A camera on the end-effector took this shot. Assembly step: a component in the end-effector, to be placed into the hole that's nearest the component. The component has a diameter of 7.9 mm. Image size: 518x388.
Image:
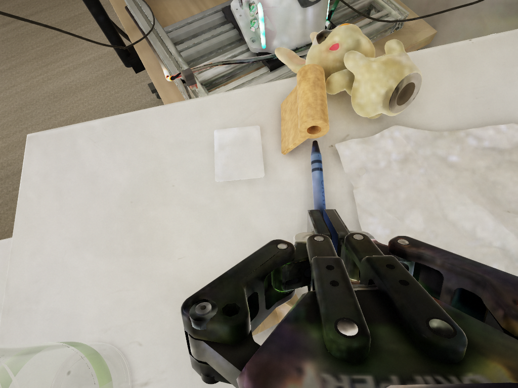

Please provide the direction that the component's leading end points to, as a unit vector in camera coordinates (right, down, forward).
[0.01, -0.94, 0.33]
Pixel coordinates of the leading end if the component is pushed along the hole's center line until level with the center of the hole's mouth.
(314, 136)
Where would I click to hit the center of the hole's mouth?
(314, 130)
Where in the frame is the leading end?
(314, 141)
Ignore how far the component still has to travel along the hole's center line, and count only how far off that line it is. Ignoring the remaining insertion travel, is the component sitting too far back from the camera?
Yes.
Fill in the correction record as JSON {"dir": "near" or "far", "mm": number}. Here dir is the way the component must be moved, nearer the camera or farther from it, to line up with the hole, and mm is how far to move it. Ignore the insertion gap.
{"dir": "near", "mm": 8.4}
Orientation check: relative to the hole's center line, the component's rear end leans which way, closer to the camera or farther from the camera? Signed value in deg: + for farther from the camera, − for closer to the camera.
3
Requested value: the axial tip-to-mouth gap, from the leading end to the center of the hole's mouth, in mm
4.0 mm
